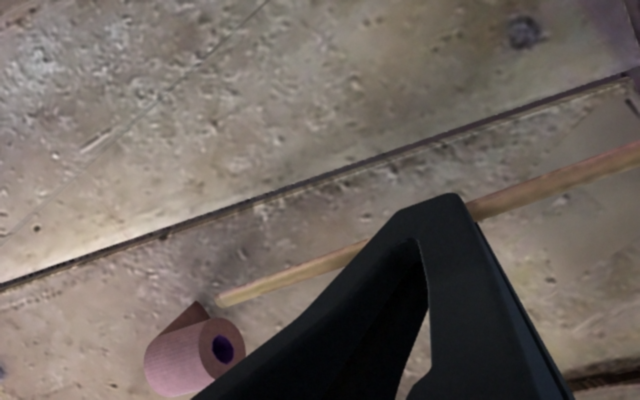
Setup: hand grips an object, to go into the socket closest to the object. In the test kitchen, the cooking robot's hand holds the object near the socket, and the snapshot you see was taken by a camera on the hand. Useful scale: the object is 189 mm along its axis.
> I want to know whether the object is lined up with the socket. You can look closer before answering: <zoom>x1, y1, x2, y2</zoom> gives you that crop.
<zoom>150, 200, 350, 400</zoom>
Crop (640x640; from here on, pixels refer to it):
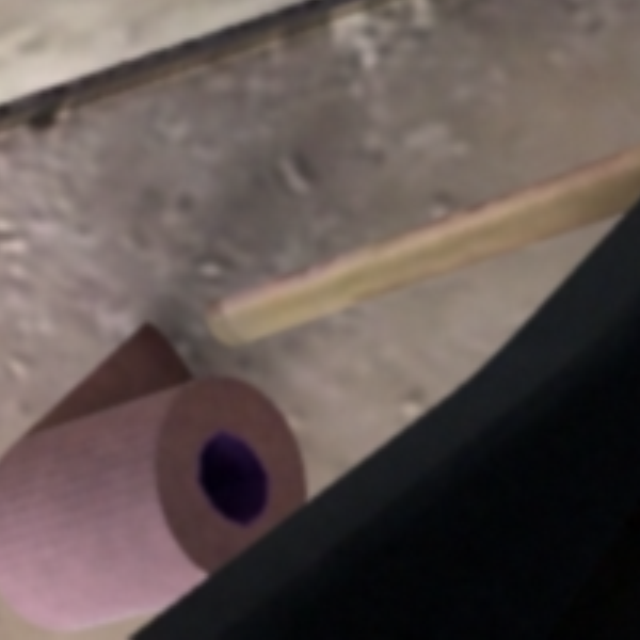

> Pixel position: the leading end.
(224, 322)

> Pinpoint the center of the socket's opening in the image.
(233, 478)

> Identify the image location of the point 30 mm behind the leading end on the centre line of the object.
(514, 220)

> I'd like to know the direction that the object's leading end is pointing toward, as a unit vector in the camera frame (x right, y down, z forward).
[-0.78, 0.33, 0.53]

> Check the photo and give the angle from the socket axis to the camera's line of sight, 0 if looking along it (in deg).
45.3°

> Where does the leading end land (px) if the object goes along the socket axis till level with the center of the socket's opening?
(214, 326)

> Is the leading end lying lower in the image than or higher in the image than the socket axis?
higher

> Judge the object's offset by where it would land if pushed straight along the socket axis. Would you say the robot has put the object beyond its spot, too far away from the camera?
Yes

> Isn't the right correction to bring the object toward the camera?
Yes

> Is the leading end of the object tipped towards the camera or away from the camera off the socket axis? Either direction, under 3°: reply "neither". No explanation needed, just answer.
neither
